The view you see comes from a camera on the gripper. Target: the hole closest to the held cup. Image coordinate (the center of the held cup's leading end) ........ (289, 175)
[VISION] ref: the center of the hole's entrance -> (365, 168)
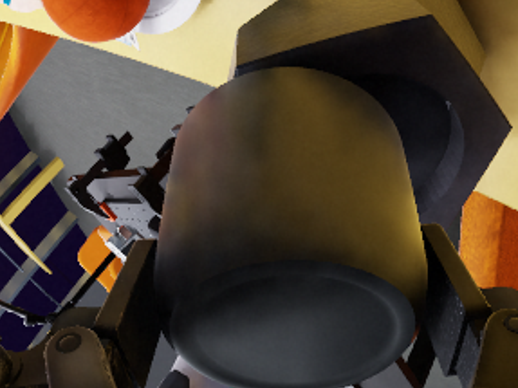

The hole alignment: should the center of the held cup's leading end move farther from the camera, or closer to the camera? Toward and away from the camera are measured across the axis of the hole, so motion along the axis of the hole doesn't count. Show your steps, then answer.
Leading end at (289, 175), hole at (365, 168)
Gap along the axis ≈ 8.2 mm
Pushed straight in, it lands at (286, 160)
Its miss has a component of 27.1 px closer to the camera
Scale that way ≈ 2.07 px/mm
Offset = 27.1 / 2.07 = 13.1 mm
Answer: farther

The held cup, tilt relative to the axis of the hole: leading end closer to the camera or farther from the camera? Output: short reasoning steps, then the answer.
If it were straight, the held cup would be seen about 40° from end-on
It's seen about 34° from end-on
Its tail end leans 40 - 34 = 6° closer to the camera, so its leading end points farther from the camera
Answer: farther

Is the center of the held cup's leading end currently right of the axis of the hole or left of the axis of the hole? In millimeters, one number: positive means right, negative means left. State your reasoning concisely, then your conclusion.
Leading end at (289, 175), hole at (365, 168)
Gap along the axis ≈ 8.2 mm
Pushed straight in, it lands at (286, 160)
Its miss has a component of 74.0 px left
Scale that way ≈ 2.7 px/mm
Offset = 74.0 / 2.7 = 27.4 mm
Answer: -27.4

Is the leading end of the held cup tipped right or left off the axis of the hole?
right
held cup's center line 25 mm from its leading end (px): (291, 221)
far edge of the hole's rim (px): (376, 235)
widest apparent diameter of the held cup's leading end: 231 px
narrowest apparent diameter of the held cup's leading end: 189 px
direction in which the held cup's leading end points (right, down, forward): [-0.08, -0.62, 0.78]
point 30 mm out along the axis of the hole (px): (385, 225)
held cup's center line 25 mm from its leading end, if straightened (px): (296, 227)
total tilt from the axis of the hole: 7 degrees
